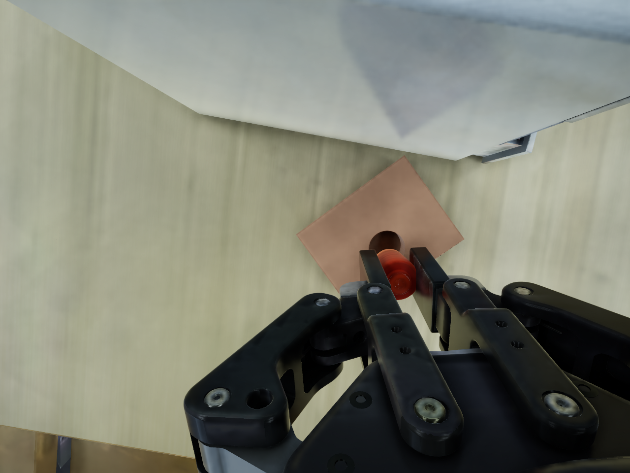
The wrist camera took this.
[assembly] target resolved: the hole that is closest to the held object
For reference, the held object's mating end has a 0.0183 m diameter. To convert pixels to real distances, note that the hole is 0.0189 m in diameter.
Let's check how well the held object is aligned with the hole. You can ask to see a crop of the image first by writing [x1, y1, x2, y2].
[320, 200, 440, 320]
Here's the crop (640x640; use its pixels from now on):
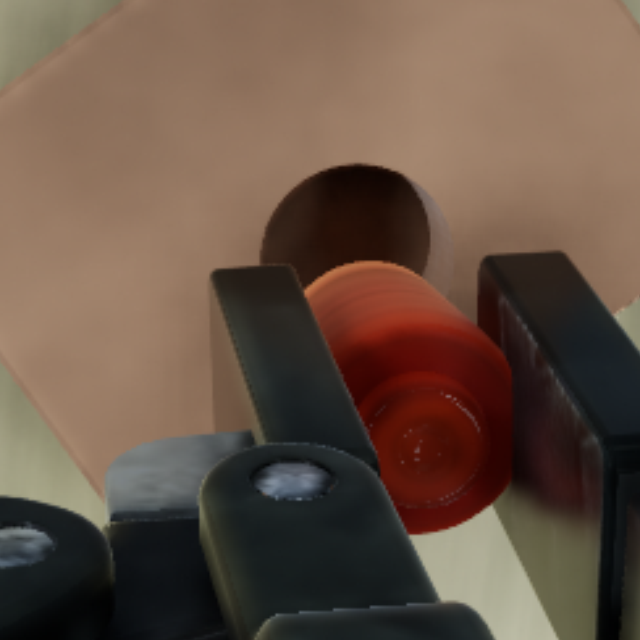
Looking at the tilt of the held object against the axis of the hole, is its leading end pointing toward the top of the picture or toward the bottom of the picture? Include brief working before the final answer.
Leading end at [366, 340]
20 mm back along its center line: [407, 415]
If it were straight, that would be at [393, 381]
The difference has a component of 34.1 px toward the bottom of the picture
At about 11.82 px/mm, that's 34.1 / 11.82 = 2.9 mm
Its rear end leans asin(2.9 / 20) = 8° that way, so its leading end points toward the top of the picture
So: Up
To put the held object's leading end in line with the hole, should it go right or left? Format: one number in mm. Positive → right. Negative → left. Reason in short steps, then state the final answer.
Leading end at [366, 340], hole at [357, 260]
Gap along the axis ≈ 10.7 mm
Pushed straight in, it lands at [354, 322]
Its miss has a component of 1.2 px left
Scale that way ≈ 10.25 px/mm
Offset = 1.2 / 10.25 = 0.1 mm
So: +0.1
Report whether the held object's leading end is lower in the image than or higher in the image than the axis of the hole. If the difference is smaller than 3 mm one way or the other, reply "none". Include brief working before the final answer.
Leading end at [366, 340], hole at [357, 260]
Gap along the axis ≈ 10.7 mm
Pushed straight in, it lands at [354, 322]
Its miss has a component of 62.2 px toward the bottom of the picture
Scale that way ≈ 10.07 px/mm
Offset = 62.2 / 10.07 = 6.2 mm
So: Lower
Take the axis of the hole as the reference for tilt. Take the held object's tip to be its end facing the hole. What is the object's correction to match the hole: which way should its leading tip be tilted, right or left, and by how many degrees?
Right, 4 degrees
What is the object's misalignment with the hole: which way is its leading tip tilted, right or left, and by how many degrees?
Left, 4 degrees
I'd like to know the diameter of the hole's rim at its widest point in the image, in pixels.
195
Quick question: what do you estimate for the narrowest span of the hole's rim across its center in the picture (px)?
190
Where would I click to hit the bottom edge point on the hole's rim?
[355, 355]
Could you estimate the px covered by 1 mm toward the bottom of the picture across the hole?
10.1
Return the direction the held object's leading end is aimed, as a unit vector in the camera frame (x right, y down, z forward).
[0.02, -0.24, 0.97]
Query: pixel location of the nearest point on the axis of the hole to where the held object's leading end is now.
[369, 275]
